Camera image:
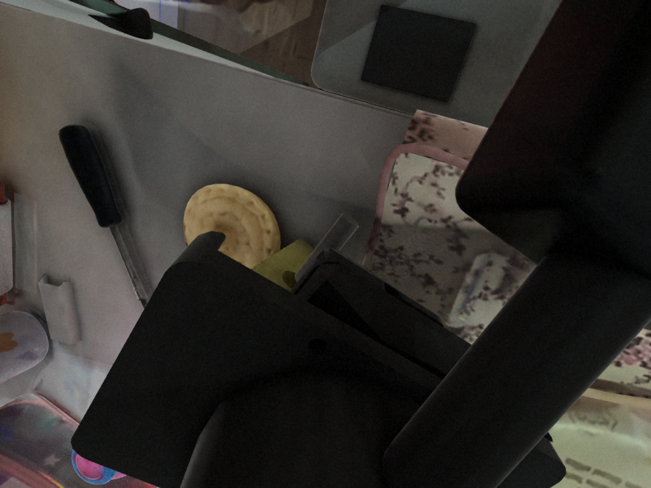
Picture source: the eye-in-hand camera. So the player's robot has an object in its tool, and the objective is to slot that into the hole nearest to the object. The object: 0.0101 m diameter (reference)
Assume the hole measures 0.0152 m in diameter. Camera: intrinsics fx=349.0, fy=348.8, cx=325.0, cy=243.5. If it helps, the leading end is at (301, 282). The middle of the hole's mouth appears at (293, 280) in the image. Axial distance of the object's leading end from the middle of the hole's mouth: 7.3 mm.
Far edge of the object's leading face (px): (304, 278)
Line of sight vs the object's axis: 59°
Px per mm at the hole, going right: 1.8
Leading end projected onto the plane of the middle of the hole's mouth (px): (293, 291)
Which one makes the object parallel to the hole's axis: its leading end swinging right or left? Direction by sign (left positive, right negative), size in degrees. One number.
1
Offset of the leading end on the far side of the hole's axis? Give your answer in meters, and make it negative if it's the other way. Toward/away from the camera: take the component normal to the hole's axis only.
-0.0082
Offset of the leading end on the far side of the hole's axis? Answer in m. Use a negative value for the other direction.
-0.0082
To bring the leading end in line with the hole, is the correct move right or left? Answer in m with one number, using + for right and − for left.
-0.0039
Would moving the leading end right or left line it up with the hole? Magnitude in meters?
Left, 0.0039 m
